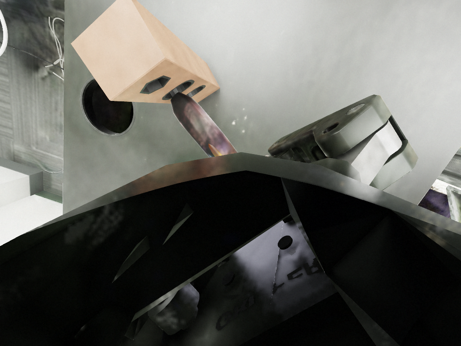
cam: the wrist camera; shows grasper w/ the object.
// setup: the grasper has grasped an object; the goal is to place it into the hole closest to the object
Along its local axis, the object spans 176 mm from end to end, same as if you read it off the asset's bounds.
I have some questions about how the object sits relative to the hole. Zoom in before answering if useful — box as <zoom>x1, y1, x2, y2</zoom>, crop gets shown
<zoom>140, 50, 250, 160</zoom>
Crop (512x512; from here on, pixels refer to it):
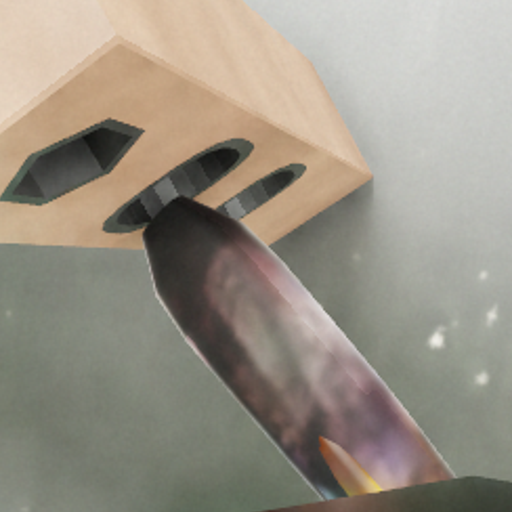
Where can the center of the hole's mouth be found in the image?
(179, 188)
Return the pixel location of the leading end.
(166, 217)
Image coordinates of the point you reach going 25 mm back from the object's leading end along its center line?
(255, 331)
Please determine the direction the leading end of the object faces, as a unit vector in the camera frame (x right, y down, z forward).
[-0.62, -0.79, -0.04]
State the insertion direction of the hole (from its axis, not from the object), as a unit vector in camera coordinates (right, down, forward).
[-0.49, -0.84, -0.22]
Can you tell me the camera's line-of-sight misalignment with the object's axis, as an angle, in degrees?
66
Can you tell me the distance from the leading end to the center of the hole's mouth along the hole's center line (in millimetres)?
2.0
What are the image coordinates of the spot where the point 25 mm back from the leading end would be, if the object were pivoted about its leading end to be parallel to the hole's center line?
(243, 345)
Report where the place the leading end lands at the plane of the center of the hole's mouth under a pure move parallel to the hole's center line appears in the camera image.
(159, 207)
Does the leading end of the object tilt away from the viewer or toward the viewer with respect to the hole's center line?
Away
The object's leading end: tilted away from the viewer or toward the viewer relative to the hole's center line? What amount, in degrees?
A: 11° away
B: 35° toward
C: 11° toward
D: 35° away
A
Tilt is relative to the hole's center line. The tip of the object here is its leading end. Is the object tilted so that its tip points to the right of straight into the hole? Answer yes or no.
no
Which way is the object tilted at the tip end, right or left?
Left
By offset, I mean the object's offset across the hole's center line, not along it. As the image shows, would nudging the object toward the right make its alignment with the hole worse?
No
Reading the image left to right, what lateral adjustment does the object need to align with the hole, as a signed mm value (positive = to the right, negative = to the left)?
+4.5 mm
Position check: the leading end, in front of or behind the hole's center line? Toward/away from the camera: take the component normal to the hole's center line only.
Behind
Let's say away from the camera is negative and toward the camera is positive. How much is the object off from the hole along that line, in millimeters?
-4.4 mm
